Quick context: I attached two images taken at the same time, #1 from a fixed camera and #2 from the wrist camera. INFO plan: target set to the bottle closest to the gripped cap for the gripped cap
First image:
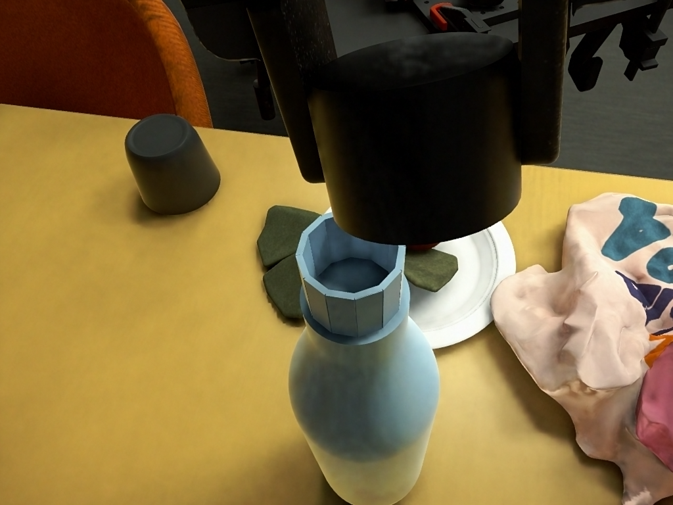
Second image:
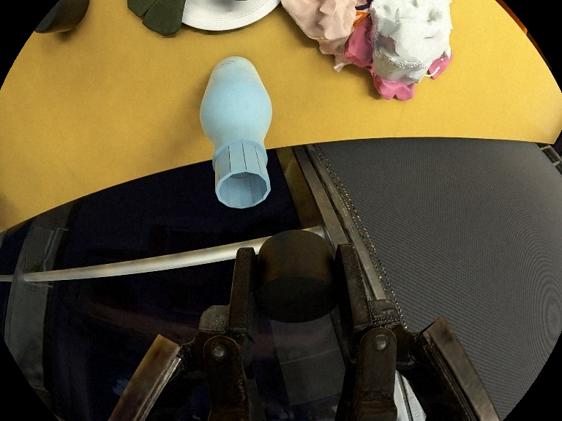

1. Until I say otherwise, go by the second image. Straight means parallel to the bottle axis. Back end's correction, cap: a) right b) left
a
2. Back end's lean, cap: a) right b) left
b
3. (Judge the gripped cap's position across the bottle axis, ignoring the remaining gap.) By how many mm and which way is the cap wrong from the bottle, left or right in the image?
19 mm right
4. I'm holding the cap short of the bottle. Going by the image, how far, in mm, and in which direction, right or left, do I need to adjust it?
19 mm, left
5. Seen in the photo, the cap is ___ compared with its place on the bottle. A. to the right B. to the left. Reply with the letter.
A
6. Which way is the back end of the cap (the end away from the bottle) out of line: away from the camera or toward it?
Toward it
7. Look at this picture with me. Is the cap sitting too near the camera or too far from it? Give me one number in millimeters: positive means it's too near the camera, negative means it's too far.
-12 mm
